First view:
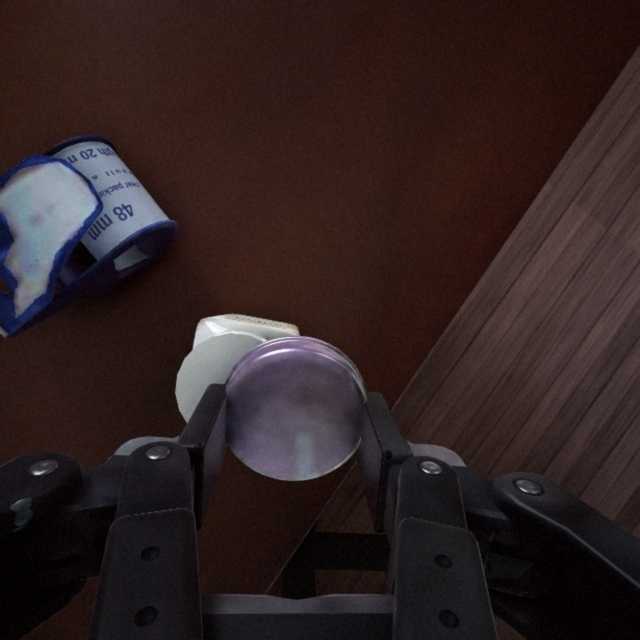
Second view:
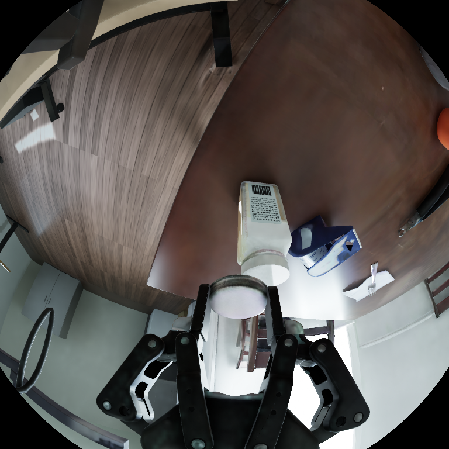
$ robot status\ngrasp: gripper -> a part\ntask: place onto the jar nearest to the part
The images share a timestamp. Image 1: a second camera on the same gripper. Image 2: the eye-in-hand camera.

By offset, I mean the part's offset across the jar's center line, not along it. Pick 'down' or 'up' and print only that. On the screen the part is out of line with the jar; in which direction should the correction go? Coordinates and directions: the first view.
up
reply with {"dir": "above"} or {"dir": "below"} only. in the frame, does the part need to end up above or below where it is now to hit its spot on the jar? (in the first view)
{"dir": "above"}
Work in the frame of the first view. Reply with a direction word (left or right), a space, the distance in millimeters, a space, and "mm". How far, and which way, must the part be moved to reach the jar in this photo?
left 21 mm
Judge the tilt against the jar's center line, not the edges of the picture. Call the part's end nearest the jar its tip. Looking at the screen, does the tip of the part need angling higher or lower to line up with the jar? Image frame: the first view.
Lower
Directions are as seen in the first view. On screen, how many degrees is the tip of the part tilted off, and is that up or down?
13°, up
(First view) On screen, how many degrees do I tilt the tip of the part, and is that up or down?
13°, down
